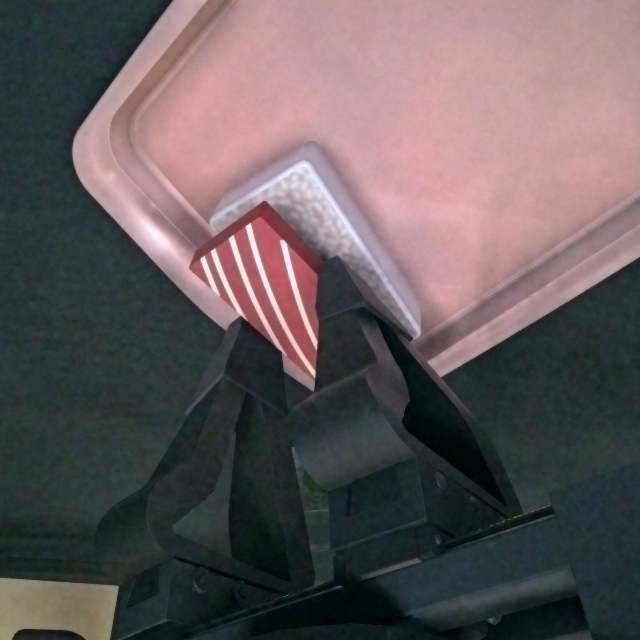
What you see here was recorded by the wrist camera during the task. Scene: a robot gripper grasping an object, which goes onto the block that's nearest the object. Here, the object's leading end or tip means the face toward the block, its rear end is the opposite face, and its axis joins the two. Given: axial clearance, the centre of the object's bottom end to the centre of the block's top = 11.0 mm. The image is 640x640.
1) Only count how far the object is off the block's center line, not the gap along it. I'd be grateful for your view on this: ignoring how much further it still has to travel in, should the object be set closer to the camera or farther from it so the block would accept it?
closer

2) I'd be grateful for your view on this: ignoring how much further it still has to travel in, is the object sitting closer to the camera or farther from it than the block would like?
farther

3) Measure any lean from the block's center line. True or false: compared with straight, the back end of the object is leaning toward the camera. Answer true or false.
false

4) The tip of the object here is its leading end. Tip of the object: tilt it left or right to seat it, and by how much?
Right by 3°

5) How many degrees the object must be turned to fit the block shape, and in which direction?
6° clockwise

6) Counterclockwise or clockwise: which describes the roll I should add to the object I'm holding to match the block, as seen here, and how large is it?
Clockwise, 6°.
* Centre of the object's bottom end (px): (312, 307)
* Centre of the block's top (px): (318, 282)
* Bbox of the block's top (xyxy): [206, 160, 423, 380]
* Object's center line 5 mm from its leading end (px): (311, 317)
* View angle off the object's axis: 38°
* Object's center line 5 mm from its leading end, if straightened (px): (310, 315)
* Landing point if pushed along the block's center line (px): (316, 289)
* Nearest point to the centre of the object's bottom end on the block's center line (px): (314, 299)
